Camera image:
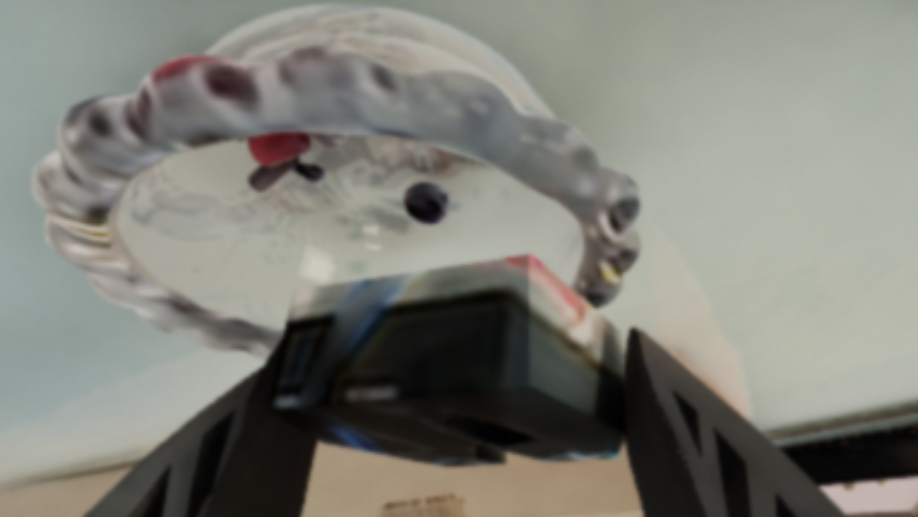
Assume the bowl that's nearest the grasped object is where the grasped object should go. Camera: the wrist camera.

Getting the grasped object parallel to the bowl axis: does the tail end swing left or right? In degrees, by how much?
right, 2 degrees

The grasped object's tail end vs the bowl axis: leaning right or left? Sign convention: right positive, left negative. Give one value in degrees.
-2

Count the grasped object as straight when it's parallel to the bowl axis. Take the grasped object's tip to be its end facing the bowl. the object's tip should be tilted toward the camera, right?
yes

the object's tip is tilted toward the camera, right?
no

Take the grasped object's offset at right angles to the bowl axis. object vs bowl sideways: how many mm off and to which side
17.3 mm, right

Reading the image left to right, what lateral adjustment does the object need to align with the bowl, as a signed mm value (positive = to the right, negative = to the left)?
-17.3 mm
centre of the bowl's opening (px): (373, 295)
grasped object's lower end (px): (477, 340)
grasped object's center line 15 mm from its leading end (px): (477, 429)
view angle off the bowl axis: 65 degrees
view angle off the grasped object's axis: 67 degrees
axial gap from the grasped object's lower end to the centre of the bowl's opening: 8.5 mm
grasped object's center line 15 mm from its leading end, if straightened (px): (480, 430)
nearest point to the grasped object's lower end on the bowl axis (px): (372, 342)
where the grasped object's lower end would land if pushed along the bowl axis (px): (475, 294)
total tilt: 4 degrees
